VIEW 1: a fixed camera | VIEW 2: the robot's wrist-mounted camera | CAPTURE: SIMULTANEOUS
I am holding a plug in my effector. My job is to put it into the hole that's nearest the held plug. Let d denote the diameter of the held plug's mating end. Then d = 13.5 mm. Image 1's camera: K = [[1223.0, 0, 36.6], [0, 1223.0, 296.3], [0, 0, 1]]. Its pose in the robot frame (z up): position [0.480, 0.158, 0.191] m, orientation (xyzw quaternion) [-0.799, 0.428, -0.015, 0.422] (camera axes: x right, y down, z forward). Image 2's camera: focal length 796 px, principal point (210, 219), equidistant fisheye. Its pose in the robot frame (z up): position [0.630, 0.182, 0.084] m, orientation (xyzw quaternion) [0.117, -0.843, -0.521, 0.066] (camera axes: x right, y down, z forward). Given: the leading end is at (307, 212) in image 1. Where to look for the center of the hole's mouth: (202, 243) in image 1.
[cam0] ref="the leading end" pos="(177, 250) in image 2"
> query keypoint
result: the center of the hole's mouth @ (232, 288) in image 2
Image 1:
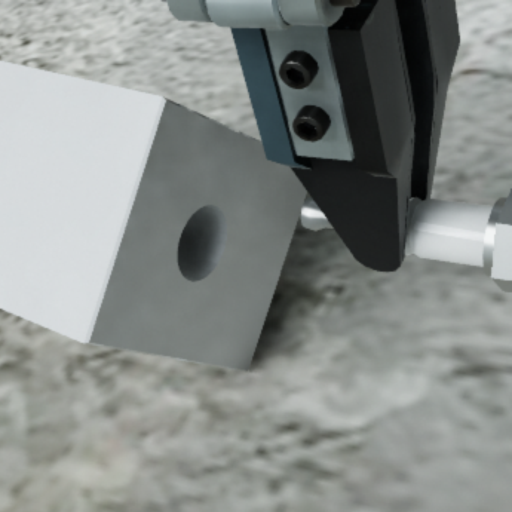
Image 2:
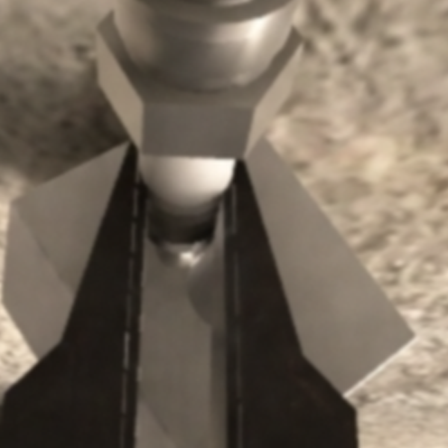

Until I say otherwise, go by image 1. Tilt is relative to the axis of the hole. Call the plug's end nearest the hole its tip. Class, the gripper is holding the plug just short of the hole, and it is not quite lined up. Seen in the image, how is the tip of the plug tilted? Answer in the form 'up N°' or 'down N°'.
down 8°

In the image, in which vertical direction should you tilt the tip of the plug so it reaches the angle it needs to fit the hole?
Up

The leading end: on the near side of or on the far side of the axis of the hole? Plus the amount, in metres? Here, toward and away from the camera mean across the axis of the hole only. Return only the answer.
far side, 0.006 m

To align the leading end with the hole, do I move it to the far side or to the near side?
near side

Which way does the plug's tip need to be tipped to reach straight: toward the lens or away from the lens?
Away from the lens, by 8°.
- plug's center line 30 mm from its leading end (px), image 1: (471, 234)
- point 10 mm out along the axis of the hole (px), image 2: (252, 264)
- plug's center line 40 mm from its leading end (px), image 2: (197, 61)
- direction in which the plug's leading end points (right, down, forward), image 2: [-0.08, 0.47, 0.88]
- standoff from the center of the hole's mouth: 0.016 m
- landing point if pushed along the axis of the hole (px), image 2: (153, 291)
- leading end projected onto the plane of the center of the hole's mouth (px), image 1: (238, 193)

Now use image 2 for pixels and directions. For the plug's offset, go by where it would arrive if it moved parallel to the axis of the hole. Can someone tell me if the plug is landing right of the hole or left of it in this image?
It's landing left of it.
